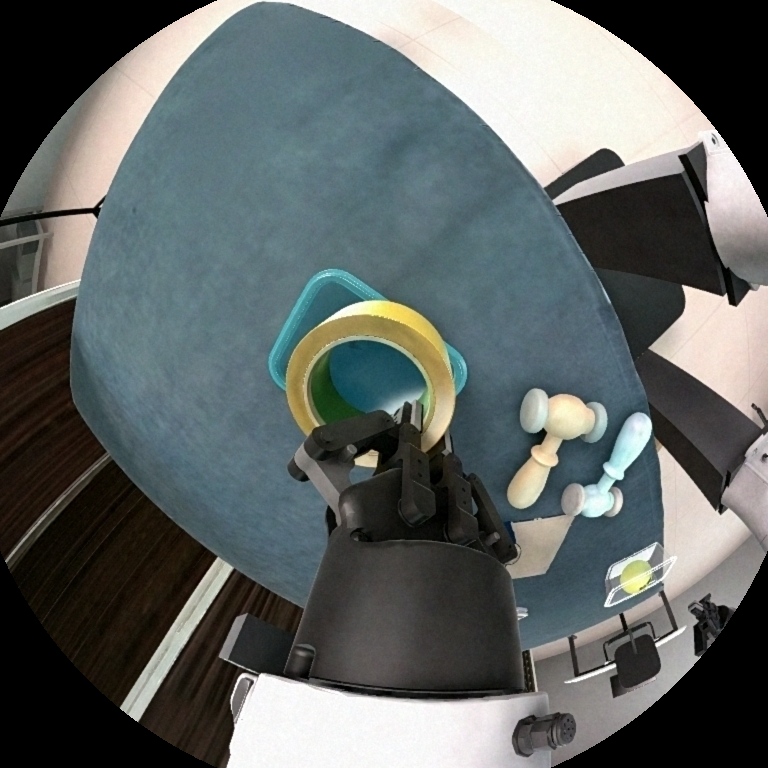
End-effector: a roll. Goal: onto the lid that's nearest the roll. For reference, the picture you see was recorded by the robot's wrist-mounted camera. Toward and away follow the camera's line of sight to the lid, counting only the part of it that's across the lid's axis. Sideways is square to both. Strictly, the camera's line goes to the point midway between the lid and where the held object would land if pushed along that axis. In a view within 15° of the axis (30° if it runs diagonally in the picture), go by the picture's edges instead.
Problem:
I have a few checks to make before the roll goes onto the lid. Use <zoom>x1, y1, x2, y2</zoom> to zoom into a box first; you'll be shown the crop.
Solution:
<zoom>140, 110, 580, 550</zoom>
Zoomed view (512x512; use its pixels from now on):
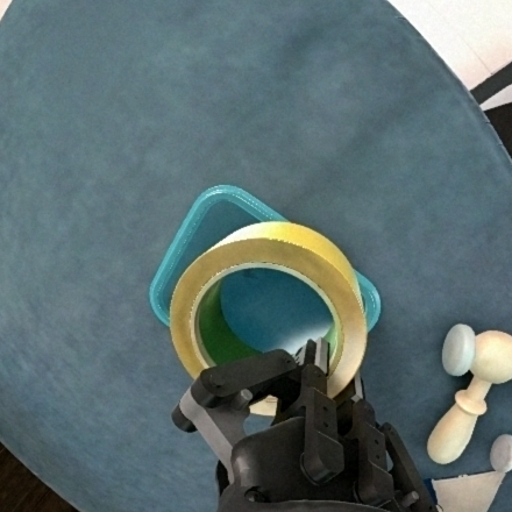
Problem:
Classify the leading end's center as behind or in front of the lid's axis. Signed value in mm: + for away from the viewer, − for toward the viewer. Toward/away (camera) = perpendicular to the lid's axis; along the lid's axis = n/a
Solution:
-10.1
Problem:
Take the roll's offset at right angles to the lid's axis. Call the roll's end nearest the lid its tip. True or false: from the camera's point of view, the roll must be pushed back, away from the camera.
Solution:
True
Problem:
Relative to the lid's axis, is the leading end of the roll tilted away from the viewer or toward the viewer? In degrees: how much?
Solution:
0°
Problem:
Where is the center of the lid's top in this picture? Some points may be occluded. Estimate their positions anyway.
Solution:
(256, 305)
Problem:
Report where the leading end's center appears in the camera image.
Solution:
(277, 303)
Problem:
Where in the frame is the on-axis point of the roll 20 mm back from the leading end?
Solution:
(272, 316)
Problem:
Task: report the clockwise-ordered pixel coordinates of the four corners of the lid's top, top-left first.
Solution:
(212, 177), (390, 304), (292, 407), (142, 308)
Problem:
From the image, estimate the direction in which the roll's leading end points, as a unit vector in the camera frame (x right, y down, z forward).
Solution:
[0.13, -0.43, 0.90]
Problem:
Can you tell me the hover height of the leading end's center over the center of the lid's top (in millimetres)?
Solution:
5.3 mm
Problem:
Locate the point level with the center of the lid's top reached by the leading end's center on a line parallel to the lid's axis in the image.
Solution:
(278, 300)
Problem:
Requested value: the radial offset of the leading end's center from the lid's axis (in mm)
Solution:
15.6 mm
